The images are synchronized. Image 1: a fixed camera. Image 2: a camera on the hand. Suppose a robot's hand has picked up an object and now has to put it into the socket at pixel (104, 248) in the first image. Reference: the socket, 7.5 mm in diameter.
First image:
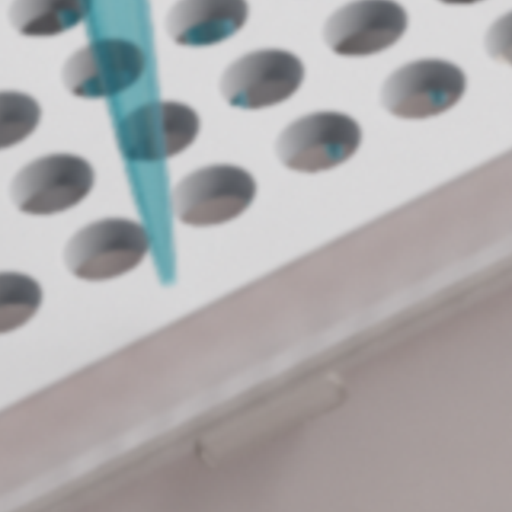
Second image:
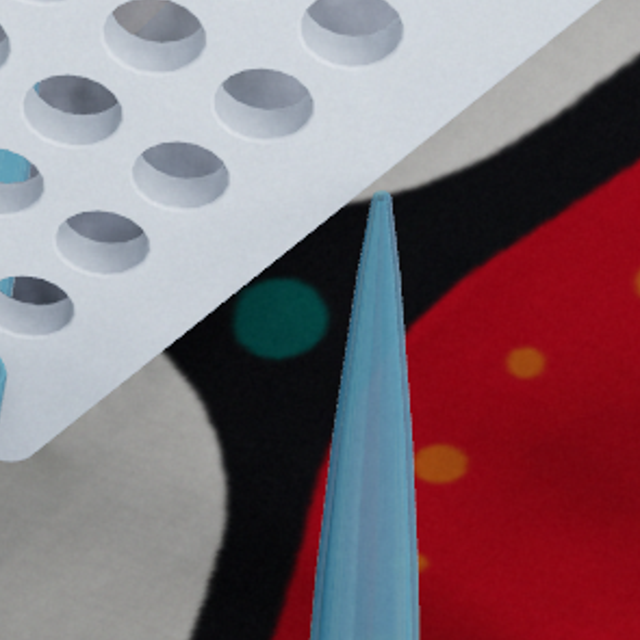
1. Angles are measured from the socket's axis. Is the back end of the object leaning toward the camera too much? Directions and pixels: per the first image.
No
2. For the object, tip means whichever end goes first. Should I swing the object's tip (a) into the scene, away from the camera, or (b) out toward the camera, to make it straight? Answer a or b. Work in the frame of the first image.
a
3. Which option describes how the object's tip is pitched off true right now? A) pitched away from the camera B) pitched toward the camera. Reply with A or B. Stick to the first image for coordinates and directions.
B
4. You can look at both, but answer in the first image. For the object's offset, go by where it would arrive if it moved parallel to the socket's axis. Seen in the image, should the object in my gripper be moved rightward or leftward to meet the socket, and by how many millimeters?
Leftward, 5 mm
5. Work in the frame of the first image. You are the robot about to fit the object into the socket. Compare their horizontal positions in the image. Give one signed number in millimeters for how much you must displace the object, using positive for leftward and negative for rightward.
+5 mm
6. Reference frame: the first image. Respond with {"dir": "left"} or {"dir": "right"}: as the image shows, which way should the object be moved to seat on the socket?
{"dir": "left"}
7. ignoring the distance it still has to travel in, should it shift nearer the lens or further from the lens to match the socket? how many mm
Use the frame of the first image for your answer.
further from the lens, 10 mm
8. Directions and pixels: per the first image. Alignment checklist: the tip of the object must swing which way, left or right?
right
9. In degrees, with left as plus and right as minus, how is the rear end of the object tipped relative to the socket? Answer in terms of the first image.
-3°
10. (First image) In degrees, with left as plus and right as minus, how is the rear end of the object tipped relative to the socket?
-3°
